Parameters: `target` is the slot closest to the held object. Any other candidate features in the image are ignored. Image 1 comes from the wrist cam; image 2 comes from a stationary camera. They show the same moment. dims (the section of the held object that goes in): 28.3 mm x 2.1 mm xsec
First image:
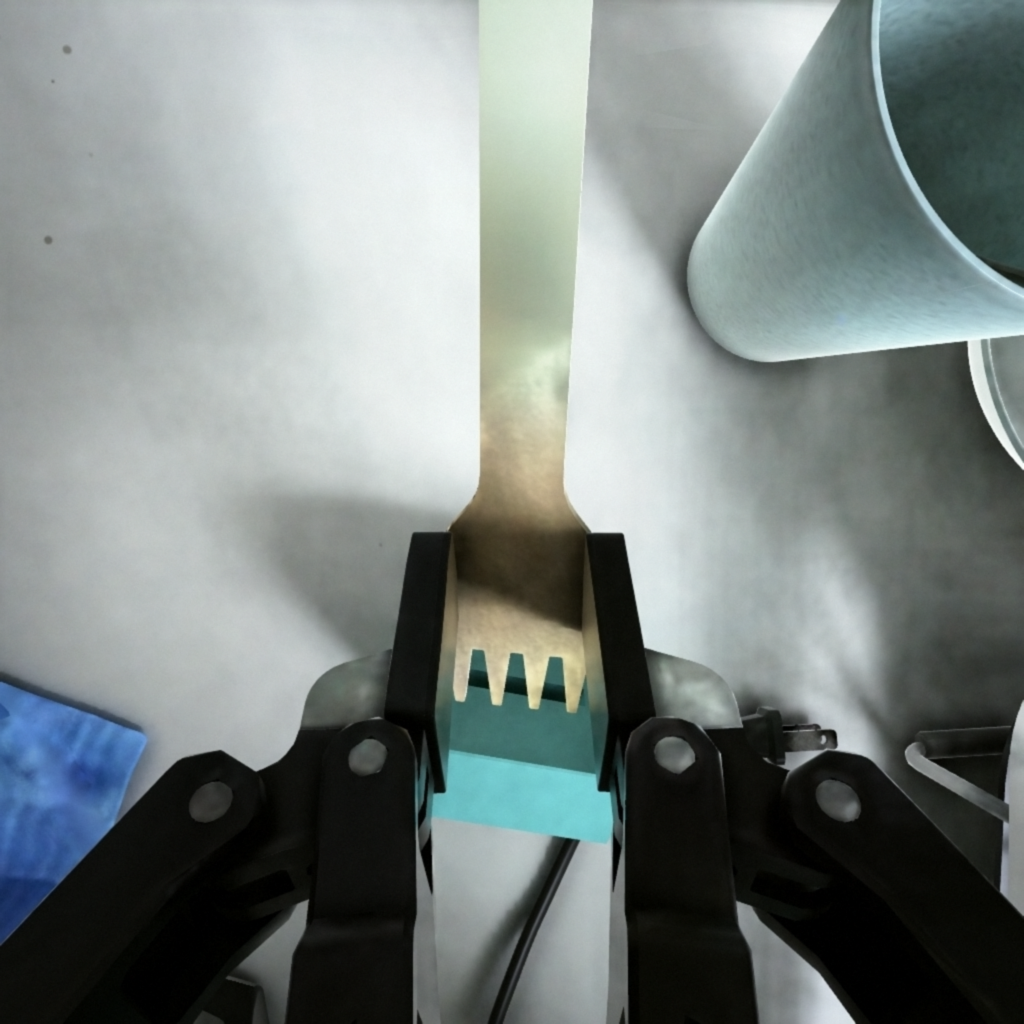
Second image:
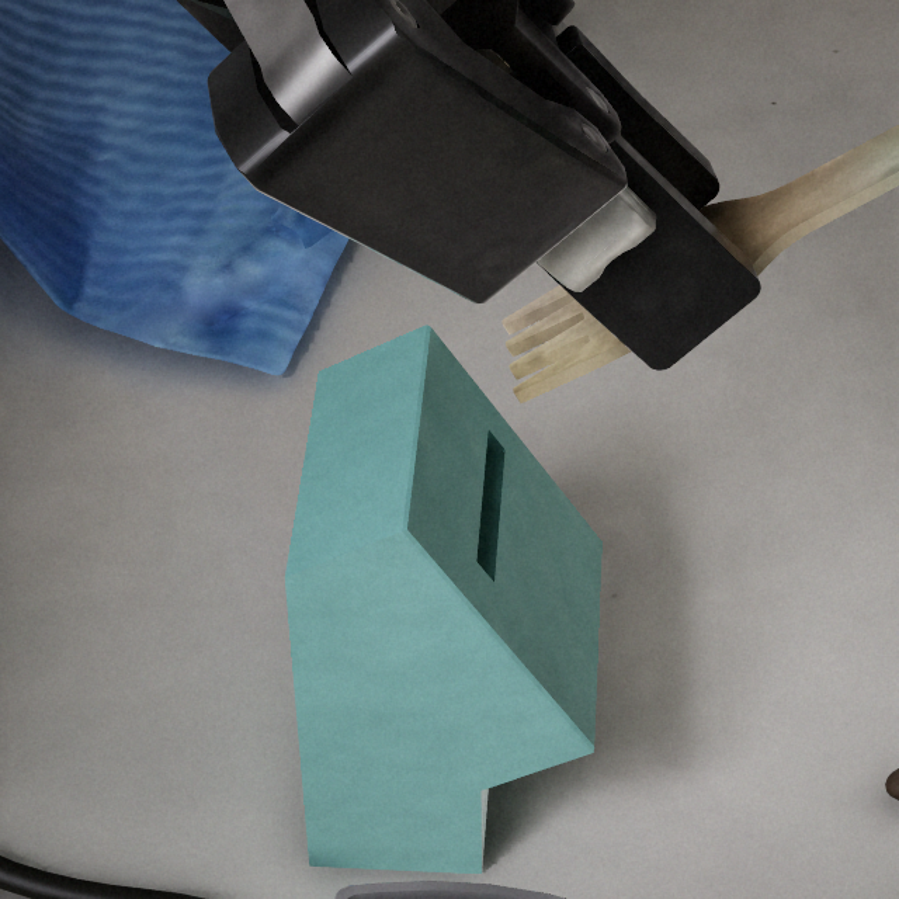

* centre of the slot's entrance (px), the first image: [521, 686]
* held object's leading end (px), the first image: [515, 703]
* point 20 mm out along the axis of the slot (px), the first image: [542, 625]
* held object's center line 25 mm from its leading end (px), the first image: [518, 604]
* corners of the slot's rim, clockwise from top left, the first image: [458, 666], [583, 689], [585, 706], [456, 683]
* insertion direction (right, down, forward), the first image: [-0.23, 0.82, 0.52]
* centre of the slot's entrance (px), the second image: [491, 503]
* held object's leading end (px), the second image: [510, 361]
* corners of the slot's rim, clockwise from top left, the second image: [488, 428], [505, 449], [494, 582], [476, 561]
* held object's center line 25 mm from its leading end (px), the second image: [646, 288]
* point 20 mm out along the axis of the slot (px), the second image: [595, 463]
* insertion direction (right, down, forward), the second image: [-0.85, 0.34, 0.41]
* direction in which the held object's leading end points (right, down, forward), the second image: [-0.86, 0.46, 0.22]
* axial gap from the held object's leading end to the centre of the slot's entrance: 1.66 cm
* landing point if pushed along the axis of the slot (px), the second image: [424, 397]
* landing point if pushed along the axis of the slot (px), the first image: [497, 756]
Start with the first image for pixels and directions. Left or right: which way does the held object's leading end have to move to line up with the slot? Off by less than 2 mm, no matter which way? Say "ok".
ok
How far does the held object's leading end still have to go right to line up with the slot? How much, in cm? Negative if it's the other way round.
0.00
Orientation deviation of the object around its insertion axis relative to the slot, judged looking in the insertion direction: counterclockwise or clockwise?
clockwise
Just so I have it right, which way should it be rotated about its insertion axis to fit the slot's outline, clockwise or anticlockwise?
Anticlockwise
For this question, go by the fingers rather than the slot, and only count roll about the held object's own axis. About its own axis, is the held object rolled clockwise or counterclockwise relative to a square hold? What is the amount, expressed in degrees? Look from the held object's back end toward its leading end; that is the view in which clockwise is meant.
clockwise, 7°
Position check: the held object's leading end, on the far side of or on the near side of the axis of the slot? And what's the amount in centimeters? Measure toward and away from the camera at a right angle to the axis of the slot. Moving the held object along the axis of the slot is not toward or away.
near side, 2.25 cm
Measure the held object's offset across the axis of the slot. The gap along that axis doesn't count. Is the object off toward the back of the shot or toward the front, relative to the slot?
Toward the front
